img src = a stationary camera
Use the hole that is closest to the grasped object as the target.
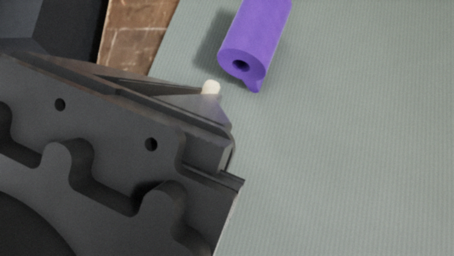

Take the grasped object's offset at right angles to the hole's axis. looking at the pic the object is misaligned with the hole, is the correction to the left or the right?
to the right
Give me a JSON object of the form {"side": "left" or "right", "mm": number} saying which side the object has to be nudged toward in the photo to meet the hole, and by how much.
{"side": "right", "mm": 9.1}
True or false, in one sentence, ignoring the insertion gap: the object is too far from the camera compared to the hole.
True, it is too far from the camera.
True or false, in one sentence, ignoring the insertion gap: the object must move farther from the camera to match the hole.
False, it must not move farther from the camera.
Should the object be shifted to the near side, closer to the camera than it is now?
Yes
